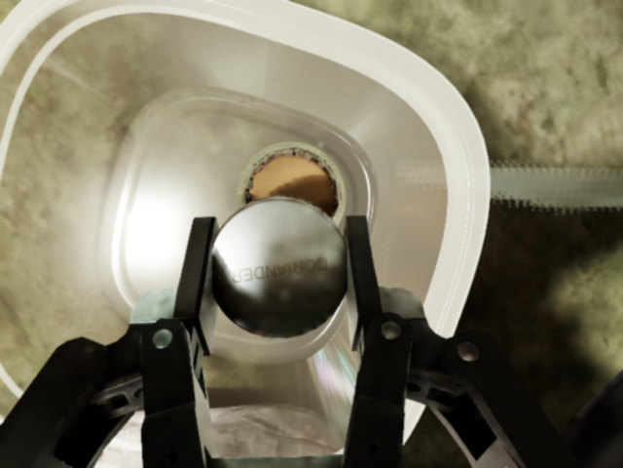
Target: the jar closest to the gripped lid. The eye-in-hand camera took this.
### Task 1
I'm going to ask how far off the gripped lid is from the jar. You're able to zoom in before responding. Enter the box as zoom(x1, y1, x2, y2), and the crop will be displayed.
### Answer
zoom(110, 70, 490, 450)
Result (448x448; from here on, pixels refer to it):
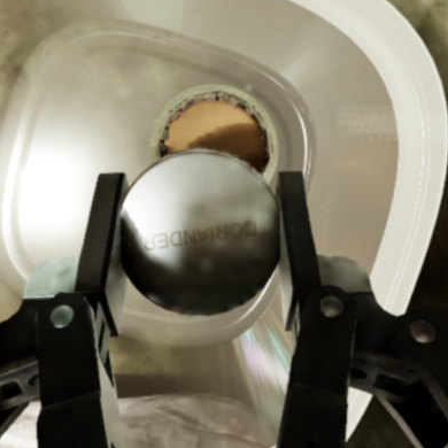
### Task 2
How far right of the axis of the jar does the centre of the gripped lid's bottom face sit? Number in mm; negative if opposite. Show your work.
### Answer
Leading end at [201, 226], jar at [213, 153]
Gap along the axis ≈ 8.2 mm
Pushed straight on, it lands at [202, 220]
Its miss has a component of 11.9 px left
Scale that way ≈ 3.39 px/mm
Offset = 11.9 / 3.39 = 3.5 mm
Final answer: -3.5
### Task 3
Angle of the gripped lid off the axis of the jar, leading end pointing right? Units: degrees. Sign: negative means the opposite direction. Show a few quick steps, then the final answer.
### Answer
Leading end at [201, 226]
10 mm back along its center line: [200, 232]
If it were straight, that would be at [200, 234]
The difference has a component of 0.0 px left
At about 3.78 px/mm, that's 0.0 / 3.78 = 0.0 mm
Its rear end leans asin(0.0 / 10) = 0° that way
Final answer: 0
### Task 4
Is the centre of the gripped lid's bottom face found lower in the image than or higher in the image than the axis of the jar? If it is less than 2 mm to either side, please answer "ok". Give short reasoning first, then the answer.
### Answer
Leading end at [201, 226], jar at [213, 153]
Gap along the axis ≈ 8.2 mm
Pushed straight on, it lands at [202, 220]
Its miss has a component of 66.5 px down in the image
Scale that way ≈ 3.35 px/mm
Offset = 66.5 / 3.35 = 19.9 mm
Final answer: lower
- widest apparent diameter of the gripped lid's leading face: 158 px
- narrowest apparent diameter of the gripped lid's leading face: 155 px
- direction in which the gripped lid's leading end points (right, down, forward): [-0.03, -0.09, 1.00]
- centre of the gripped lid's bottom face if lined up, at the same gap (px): [213, 156]
